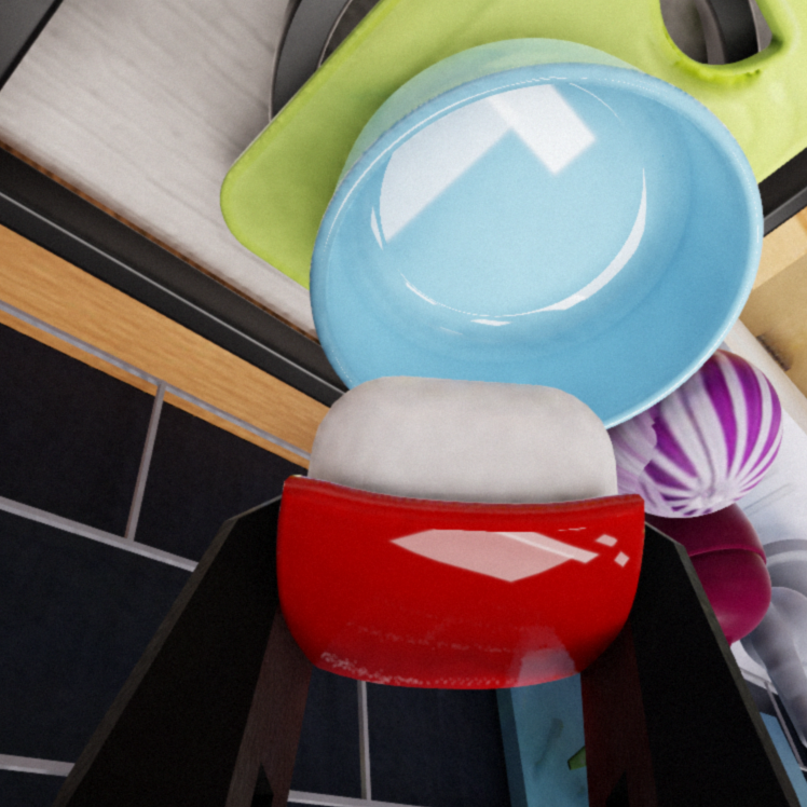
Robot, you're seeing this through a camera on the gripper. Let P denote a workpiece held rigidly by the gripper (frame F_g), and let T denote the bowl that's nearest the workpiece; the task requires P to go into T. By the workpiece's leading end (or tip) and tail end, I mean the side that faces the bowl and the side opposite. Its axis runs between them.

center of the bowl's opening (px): [545, 302]
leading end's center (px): [461, 461]
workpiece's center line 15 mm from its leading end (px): [456, 567]
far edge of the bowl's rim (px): [571, 436]
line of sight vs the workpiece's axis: 64°
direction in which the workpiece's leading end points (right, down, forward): [0.01, -0.86, 0.50]
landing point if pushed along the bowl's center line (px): [436, 320]
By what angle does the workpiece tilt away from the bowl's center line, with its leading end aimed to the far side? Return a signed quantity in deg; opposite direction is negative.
-12
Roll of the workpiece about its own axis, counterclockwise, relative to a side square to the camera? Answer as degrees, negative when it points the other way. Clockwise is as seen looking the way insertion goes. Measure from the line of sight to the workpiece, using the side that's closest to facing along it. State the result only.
-1
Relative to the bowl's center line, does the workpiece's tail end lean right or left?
left
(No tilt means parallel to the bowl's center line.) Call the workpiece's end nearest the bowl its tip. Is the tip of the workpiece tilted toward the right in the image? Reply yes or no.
yes
